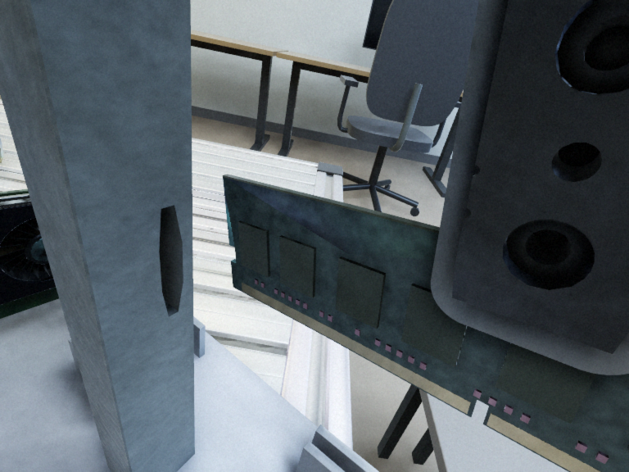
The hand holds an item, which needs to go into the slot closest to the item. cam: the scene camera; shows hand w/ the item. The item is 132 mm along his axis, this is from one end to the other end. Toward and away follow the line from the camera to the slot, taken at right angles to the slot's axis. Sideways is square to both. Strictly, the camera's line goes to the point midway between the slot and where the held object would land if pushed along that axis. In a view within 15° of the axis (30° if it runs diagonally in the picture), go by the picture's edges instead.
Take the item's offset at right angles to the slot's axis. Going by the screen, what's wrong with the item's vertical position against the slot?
It's high
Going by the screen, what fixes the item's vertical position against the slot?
Bring it lower
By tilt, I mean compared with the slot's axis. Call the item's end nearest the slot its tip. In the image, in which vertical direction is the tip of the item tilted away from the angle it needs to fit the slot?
Down
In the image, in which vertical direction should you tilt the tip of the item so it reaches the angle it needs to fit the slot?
Up
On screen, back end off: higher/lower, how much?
Higher, 5°
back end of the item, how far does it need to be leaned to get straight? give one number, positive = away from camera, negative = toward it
+10°
